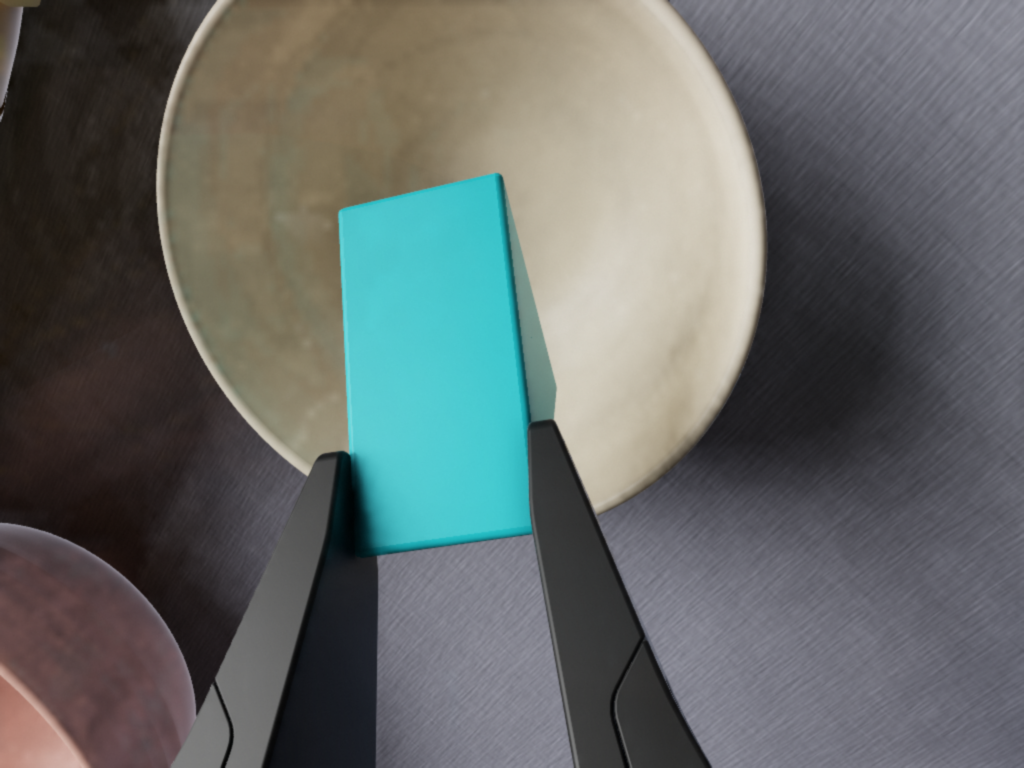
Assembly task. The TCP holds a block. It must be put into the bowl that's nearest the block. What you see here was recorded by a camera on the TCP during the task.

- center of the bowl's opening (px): (431, 264)

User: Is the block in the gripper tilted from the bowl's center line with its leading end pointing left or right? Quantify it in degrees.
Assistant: left, 10°

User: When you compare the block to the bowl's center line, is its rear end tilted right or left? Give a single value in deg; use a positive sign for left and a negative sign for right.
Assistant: -10
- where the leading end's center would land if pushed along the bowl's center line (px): (470, 287)
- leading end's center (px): (453, 302)
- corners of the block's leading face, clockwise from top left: (338, 208), (502, 169), (558, 389), (411, 415)
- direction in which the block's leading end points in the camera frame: [0.10, -0.47, 0.88]

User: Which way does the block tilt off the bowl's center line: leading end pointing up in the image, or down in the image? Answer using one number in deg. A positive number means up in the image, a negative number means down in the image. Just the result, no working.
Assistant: +5
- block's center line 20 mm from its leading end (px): (432, 352)

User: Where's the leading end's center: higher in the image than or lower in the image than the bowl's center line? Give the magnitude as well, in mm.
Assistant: lower, 4.0 mm

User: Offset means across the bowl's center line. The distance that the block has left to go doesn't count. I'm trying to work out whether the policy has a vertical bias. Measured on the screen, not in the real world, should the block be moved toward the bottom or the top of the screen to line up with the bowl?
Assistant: Top
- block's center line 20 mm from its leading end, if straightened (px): (409, 340)
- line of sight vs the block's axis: 25°
